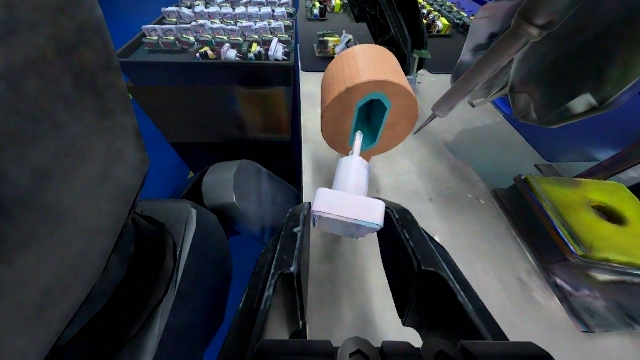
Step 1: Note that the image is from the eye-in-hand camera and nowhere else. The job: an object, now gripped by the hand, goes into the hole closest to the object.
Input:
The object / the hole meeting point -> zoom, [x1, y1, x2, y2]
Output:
[240, 60, 440, 260]
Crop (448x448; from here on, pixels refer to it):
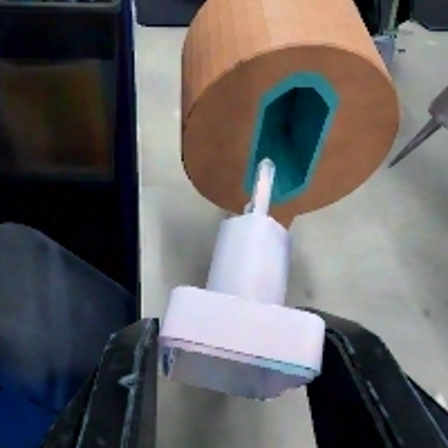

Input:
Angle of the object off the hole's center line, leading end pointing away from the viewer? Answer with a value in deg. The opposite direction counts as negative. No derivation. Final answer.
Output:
-9

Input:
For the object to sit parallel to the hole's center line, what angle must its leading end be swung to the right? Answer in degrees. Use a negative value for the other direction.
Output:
-16

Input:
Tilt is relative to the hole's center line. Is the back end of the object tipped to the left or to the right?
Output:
left

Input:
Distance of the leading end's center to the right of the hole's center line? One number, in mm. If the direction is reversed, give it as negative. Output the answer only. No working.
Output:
-8

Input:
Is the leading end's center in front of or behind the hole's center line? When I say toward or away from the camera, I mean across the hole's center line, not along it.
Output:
In front

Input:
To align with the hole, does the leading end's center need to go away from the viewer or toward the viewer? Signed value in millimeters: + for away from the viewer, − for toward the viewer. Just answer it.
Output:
4
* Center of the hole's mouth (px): (286, 148)
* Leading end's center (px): (259, 184)
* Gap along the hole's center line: 15 mm
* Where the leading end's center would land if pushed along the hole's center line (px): (253, 144)
